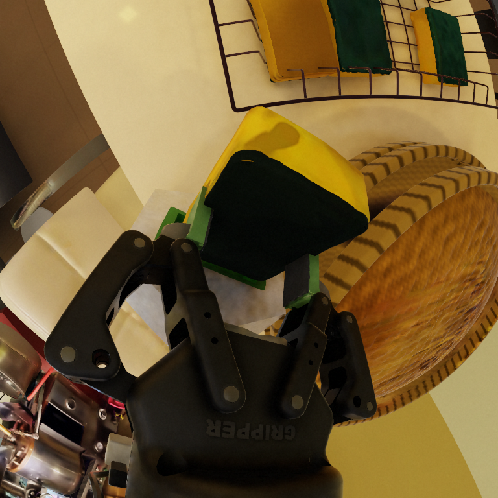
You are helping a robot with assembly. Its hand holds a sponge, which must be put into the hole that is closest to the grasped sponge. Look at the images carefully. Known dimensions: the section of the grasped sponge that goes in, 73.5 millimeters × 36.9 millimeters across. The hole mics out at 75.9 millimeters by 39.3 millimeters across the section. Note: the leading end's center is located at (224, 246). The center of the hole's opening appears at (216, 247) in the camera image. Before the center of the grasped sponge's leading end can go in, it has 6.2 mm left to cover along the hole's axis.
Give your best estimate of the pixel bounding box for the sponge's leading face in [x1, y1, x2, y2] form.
[182, 212, 264, 278]

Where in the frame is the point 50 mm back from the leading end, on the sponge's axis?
(256, 217)

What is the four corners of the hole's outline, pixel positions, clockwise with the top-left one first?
(177, 212), (258, 249), (257, 284), (163, 245)

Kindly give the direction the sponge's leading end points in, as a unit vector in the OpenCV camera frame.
[-0.46, 0.34, 0.82]

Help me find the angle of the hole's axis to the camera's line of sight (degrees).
49°

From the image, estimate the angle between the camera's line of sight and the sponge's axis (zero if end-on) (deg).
31°

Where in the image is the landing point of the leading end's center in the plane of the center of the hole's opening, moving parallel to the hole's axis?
(221, 251)

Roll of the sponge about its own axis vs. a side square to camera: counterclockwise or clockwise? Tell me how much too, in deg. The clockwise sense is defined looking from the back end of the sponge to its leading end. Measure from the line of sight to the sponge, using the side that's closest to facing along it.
Counterclockwise, 28°

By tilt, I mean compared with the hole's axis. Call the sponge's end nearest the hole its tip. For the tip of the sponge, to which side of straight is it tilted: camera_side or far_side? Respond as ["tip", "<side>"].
["tip", "far_side"]

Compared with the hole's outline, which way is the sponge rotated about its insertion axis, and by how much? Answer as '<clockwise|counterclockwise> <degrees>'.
counterclockwise 2

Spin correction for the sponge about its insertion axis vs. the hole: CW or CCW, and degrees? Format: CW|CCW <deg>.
CW 2
